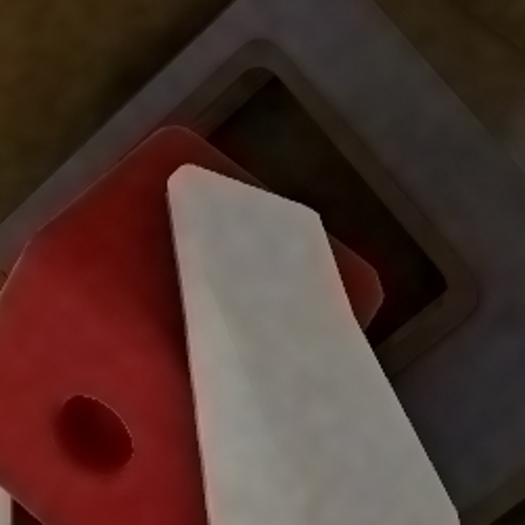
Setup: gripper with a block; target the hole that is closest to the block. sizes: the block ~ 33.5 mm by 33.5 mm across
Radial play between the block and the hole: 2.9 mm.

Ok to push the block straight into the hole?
Not yet. Tilt the block's rear end 5° right and 17° toward the top of the picture, pivoting on its leading end. Roll it 12° clockwise, as seen from its rear end. Then guide it straight in.
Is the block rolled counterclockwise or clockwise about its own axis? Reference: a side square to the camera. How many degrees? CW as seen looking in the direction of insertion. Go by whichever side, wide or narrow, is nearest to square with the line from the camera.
Counterclockwise, 5°
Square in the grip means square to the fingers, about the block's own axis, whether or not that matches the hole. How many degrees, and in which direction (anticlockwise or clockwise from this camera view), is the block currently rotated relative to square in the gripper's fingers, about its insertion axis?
11°, anticlockwise
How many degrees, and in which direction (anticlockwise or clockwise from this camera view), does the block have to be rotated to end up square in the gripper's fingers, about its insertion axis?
11°, clockwise
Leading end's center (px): (225, 280)
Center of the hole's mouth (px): (250, 262)
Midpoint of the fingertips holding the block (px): (153, 279)
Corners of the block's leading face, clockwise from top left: (177, 110), (396, 275), (270, 442), (76, 285)
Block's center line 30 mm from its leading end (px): (107, 419)
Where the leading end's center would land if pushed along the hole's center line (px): (251, 264)
